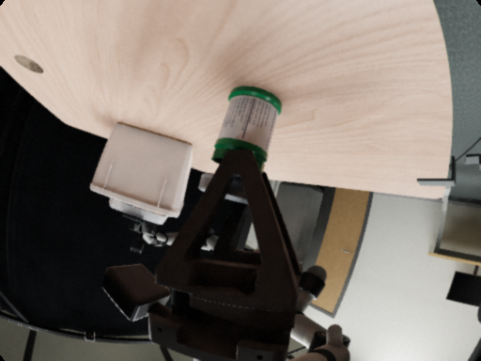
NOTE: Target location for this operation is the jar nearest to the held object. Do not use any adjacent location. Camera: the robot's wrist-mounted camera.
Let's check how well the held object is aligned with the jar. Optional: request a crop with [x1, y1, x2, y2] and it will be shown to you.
[180, 100, 300, 220]
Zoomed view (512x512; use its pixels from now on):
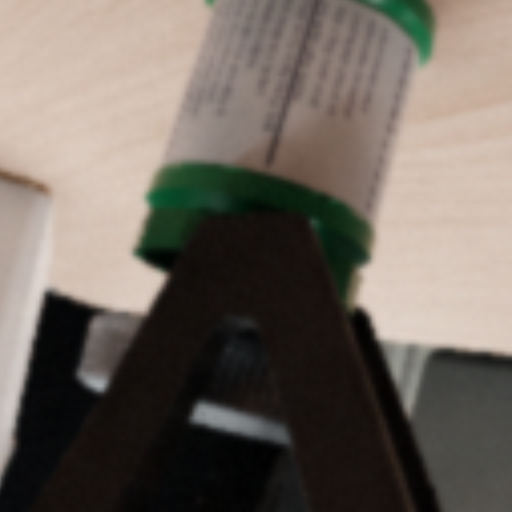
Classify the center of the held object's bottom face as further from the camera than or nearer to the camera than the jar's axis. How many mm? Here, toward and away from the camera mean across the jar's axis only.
Hard to tell from this view: probably between 14.0 mm nearer and 3.0 mm further. I'd look again from closer, or from another side.
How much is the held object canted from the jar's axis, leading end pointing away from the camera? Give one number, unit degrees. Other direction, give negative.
4.2
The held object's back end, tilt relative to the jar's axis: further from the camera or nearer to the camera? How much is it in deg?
Nearer, 4.2°
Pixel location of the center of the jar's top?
(242, 284)
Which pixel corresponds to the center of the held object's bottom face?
(224, 357)
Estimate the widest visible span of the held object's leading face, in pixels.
275 px
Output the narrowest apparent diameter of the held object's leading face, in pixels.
39 px
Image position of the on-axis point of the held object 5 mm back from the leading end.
(216, 389)
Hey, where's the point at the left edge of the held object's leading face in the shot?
(93, 321)
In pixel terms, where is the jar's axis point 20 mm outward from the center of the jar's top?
(206, 408)
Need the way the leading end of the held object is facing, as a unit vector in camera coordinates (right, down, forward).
[0.26, -0.95, 0.17]
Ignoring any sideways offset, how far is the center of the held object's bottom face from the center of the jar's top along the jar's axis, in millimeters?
11.9 mm
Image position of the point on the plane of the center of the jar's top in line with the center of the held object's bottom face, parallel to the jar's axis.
(246, 282)
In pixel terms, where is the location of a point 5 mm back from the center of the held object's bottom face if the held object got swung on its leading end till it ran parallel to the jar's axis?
(215, 389)
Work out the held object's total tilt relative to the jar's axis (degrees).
4.3°
